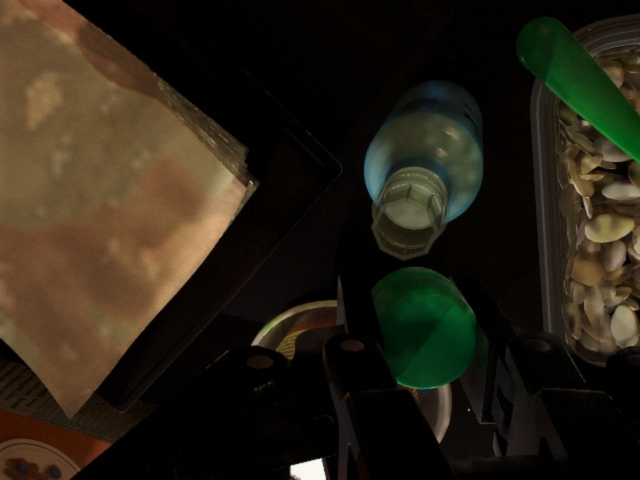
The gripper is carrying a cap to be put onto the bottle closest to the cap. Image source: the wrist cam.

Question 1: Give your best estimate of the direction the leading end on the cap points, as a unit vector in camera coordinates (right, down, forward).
[-0.04, -0.24, 0.97]

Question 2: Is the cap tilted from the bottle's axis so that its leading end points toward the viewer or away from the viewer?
away

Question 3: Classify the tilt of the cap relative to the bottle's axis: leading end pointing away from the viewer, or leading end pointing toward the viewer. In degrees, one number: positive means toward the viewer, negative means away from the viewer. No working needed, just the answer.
-11

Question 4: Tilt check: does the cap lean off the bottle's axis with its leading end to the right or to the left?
left

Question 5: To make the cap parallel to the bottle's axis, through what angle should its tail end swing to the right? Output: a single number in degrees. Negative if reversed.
-13

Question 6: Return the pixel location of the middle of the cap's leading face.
(412, 313)

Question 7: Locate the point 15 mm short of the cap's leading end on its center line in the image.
(423, 335)

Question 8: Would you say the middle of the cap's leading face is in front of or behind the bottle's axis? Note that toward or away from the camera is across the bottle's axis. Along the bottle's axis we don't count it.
behind

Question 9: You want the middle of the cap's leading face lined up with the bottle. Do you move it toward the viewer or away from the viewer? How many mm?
toward, 7 mm

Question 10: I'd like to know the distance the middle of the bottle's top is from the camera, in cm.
19.7 cm

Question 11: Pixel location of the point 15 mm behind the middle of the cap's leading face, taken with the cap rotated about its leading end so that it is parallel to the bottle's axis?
(406, 343)

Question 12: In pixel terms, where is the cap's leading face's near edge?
(421, 267)

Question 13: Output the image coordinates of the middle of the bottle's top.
(404, 229)

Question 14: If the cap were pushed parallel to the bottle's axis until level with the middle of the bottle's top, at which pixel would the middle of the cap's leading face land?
(424, 255)
